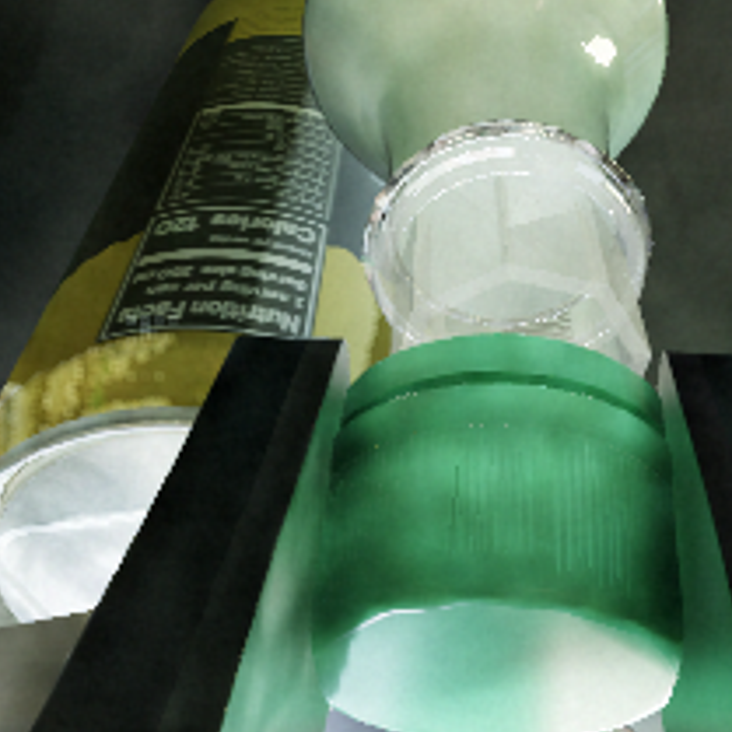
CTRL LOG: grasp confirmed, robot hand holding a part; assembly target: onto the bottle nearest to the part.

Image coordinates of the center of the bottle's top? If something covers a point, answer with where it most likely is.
[520, 372]
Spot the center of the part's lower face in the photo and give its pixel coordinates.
[503, 437]
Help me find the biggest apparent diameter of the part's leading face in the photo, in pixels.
337 px
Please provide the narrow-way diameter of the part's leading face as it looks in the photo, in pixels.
189 px
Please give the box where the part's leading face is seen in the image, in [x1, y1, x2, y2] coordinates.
[335, 330, 671, 520]
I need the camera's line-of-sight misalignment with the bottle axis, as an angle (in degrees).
40°
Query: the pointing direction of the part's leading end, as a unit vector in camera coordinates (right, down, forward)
[0.00, -0.73, 0.68]
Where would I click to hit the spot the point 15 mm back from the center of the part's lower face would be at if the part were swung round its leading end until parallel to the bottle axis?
[515, 604]
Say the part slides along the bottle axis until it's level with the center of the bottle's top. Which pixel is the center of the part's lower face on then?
[499, 377]
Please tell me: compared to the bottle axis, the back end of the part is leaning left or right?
Left
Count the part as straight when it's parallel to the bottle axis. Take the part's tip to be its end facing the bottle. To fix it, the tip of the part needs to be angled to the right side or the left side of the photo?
It needs to be angled to the left side.
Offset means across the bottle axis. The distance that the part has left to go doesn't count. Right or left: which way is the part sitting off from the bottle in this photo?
left
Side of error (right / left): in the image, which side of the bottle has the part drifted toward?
Left
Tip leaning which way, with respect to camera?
Toward the camera.
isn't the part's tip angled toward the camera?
yes
